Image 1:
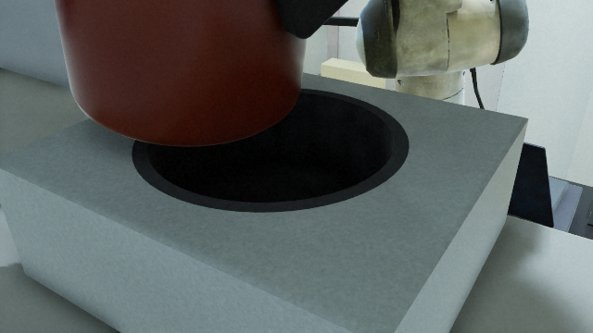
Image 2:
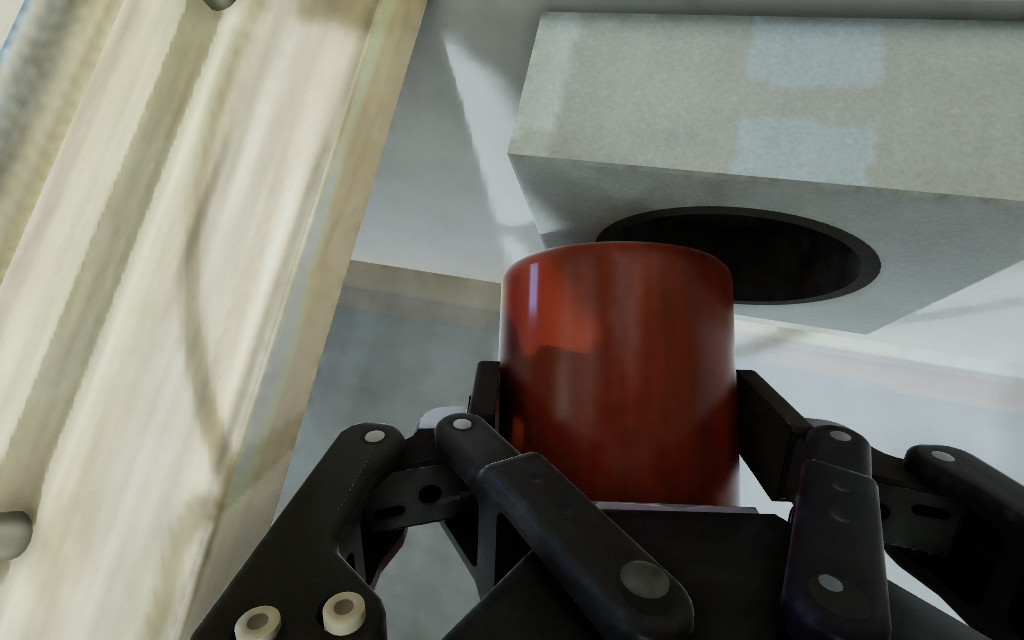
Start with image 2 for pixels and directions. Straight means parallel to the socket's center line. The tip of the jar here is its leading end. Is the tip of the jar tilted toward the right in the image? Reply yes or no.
no
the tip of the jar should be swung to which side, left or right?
right
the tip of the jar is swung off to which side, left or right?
left
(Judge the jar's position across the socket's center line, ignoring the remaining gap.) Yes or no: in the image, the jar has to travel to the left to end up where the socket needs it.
No
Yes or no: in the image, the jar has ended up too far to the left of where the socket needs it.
Yes
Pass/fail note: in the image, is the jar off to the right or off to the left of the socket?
Off to the left
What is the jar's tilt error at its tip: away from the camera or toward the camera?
The tip is off by 4° toward the camera.
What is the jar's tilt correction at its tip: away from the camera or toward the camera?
The tip needs 4° away from the camera.
